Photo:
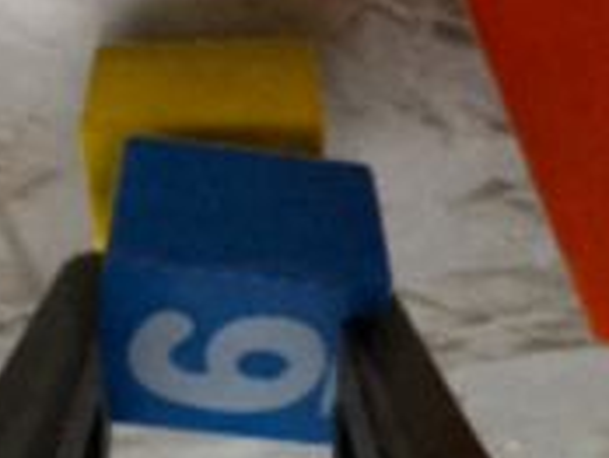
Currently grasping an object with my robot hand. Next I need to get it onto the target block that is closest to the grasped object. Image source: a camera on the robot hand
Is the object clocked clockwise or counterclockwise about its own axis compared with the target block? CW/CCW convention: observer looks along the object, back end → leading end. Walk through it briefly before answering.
Across its leading end, its midline runs from [112, 215] to [347, 243]
Matched to the target block, that would run from [112, 230] to [350, 228]
So it's rolled about 11° clockwise
Final answer: clockwise

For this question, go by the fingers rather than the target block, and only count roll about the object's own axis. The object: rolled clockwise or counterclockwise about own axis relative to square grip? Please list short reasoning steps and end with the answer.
Across its leading end, its midline runs from [112, 215] to [347, 243]
Square in the fingers, that would run from [111, 228] to [350, 230]
So it's rolled about 9° clockwise
Final answer: clockwise

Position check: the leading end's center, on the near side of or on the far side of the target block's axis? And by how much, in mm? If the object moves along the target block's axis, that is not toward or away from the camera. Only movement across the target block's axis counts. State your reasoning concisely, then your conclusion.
Leading end at [230, 229], target block at [205, 212]
Gap along the axis ≈ 3.4 mm
Pushed straight on, it lands at [230, 204]
Its miss has a component of 9.1 px to the near side
Scale that way ≈ 5.6 px/mm
Offset = 9.1 / 5.6 = 1.6 mm
Final answer: 1.6 mm to the near side

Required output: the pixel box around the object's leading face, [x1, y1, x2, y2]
[101, 127, 374, 318]

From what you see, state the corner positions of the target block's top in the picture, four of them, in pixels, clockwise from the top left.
[74, 131], [326, 125], [321, 284], [99, 289]

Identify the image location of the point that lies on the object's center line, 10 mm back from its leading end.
[229, 311]

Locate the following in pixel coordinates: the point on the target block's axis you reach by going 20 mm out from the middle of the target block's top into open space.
[200, 387]

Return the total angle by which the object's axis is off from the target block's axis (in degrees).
2
